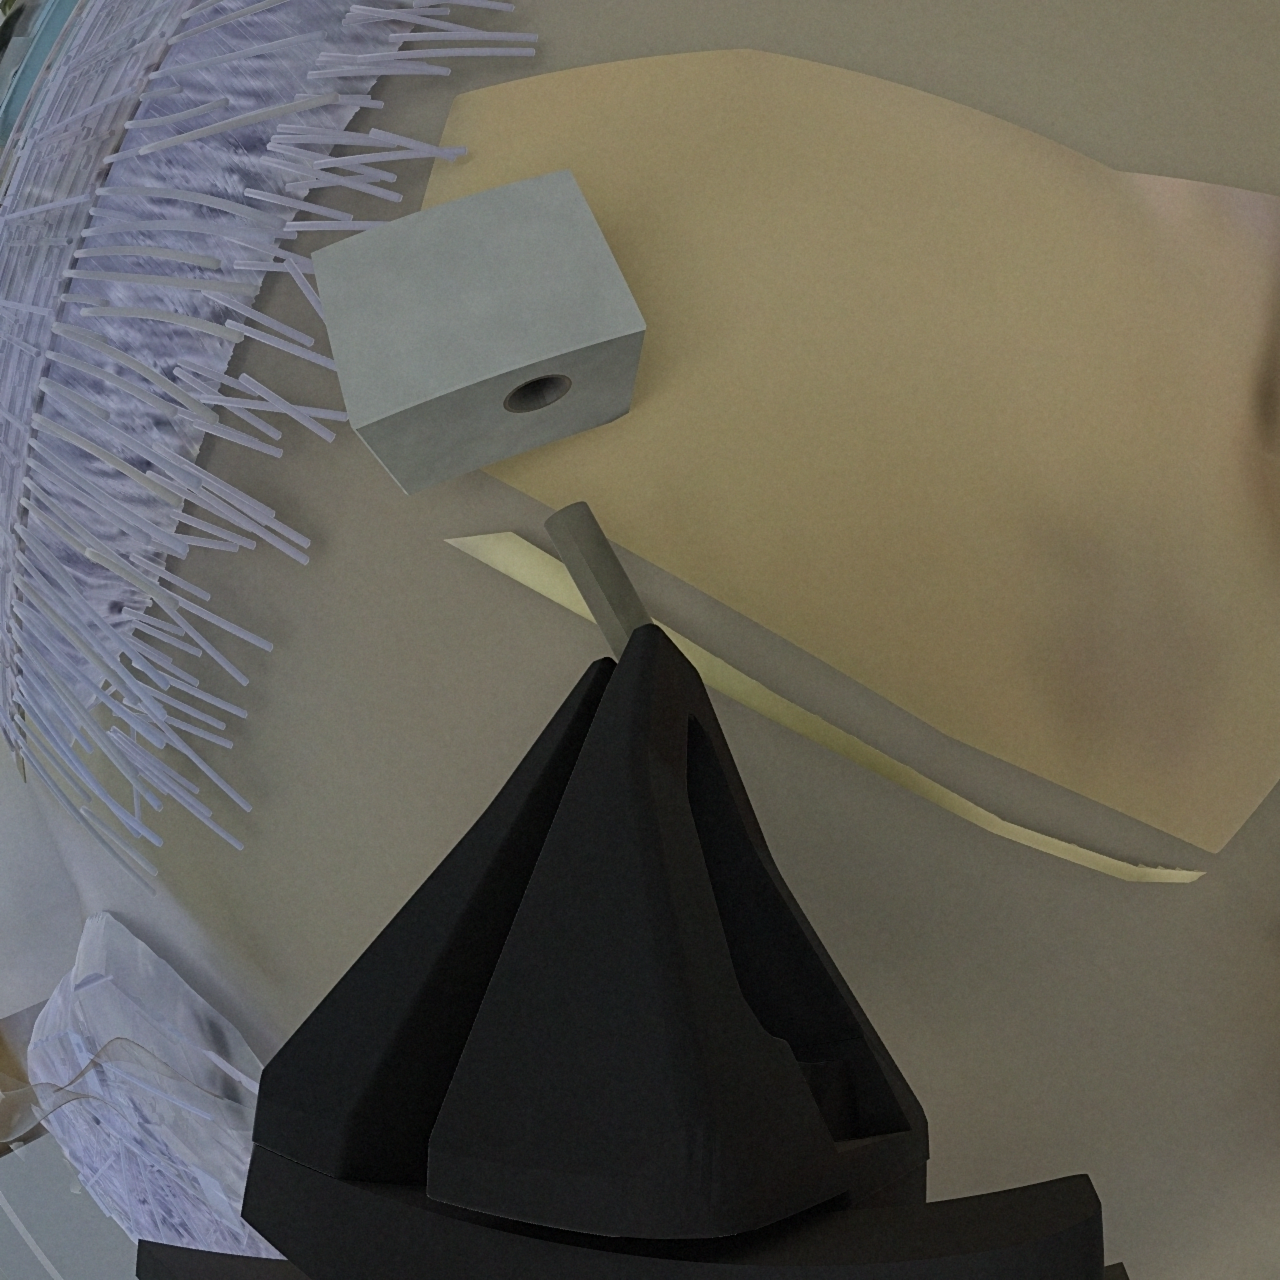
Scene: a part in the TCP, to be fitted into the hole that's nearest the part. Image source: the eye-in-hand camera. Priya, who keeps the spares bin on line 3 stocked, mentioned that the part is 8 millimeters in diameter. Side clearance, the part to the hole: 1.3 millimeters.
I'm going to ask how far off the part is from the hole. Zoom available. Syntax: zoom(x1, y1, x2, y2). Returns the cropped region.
zoom(370, 270, 760, 660)
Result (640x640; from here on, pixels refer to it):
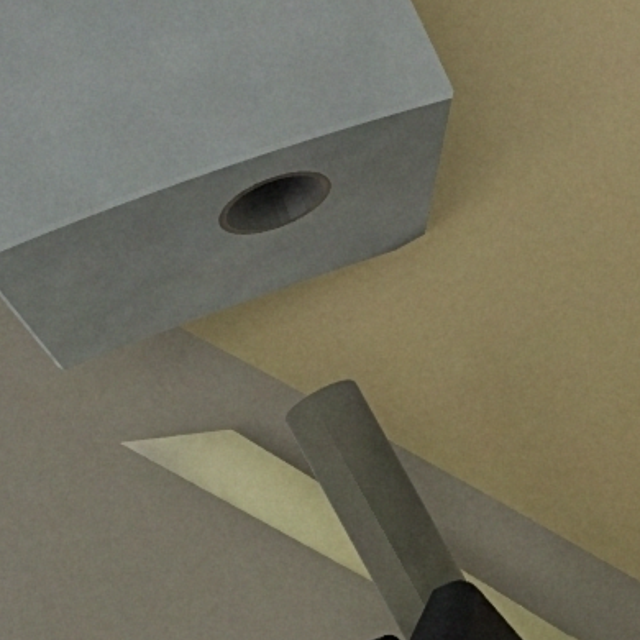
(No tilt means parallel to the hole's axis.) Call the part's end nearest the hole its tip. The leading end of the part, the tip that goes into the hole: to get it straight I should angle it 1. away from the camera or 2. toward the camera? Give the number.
1
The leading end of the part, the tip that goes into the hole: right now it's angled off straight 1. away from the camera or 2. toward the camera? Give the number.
2
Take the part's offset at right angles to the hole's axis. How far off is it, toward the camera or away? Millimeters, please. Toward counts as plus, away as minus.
-1.6 mm
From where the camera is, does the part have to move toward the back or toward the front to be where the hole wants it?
front
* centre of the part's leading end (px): [318, 398]
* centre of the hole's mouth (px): [275, 203]
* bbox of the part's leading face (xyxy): [283, 377, 354, 419]
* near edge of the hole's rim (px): [267, 182]
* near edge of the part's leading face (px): [315, 390]
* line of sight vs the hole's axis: 65°
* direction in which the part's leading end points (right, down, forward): [-0.49, -0.87, 0.01]
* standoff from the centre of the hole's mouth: 21.0 mm
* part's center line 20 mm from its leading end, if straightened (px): [390, 586]
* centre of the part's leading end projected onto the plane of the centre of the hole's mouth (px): [251, 220]
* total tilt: 8°
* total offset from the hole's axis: 3.3 mm
